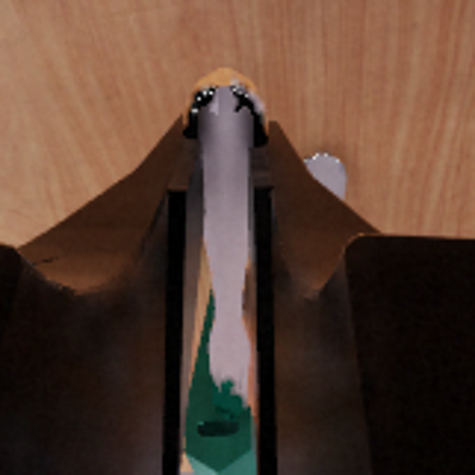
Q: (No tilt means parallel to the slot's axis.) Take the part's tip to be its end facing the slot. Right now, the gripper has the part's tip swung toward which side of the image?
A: Left
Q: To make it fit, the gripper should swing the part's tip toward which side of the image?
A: Right
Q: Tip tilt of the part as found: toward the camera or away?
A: As found, the tip is tilted 4° away from the camera.
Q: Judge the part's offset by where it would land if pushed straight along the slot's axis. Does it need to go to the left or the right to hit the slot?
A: left
